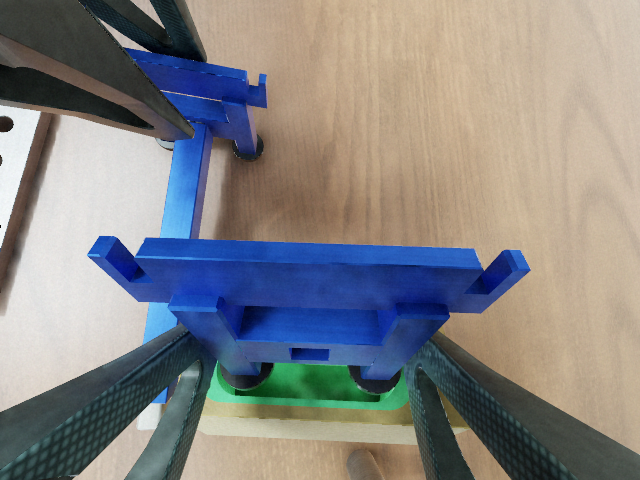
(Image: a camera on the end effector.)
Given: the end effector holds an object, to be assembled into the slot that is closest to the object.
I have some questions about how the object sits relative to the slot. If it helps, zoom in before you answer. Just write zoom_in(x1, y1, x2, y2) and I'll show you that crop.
zoom_in(130, 140, 440, 450)
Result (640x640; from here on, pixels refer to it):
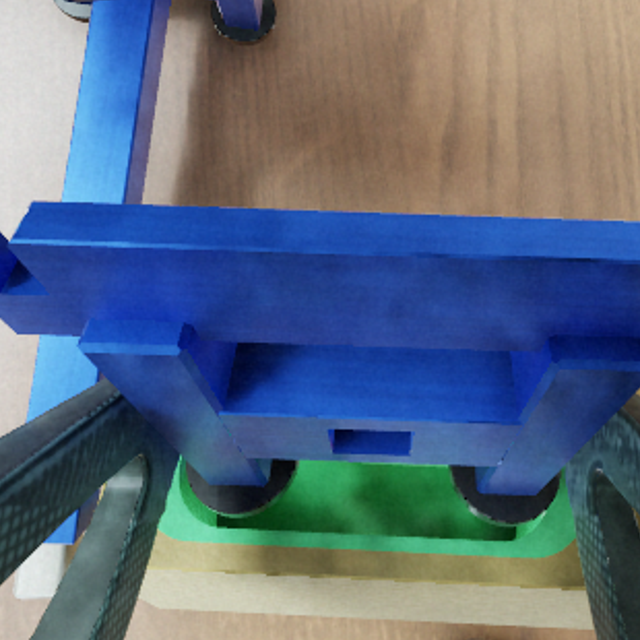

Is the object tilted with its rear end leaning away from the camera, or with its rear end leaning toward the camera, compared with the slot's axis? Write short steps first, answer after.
If it were straight, the object would be seen about 18° from end-on
It's seen about 14° from end-on
Its rear end leans 18 - 14 = 4° toward the camera, so its leading end points away from the camera
=> Toward

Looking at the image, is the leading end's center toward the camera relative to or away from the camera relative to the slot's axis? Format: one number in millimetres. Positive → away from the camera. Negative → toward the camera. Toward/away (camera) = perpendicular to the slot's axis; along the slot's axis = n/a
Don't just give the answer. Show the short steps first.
Leading end at (373, 461), slot at (365, 466)
Gap along the axis ≈ 4.0 mm
Pushed straight in, it lands at (373, 468)
Its miss has a component of 1.5 px toward the camera
Scale that way ≈ 5.03 px/mm
Offset = 1.5 / 5.03 = 0.3 mm
=> -0.3
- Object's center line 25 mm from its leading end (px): (373, 421)
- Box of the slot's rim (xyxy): [180, 403, 549, 540]
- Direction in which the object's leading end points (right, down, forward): [-0.02, 0.62, 0.78]
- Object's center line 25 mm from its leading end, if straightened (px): (373, 413)
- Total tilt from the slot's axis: 3°
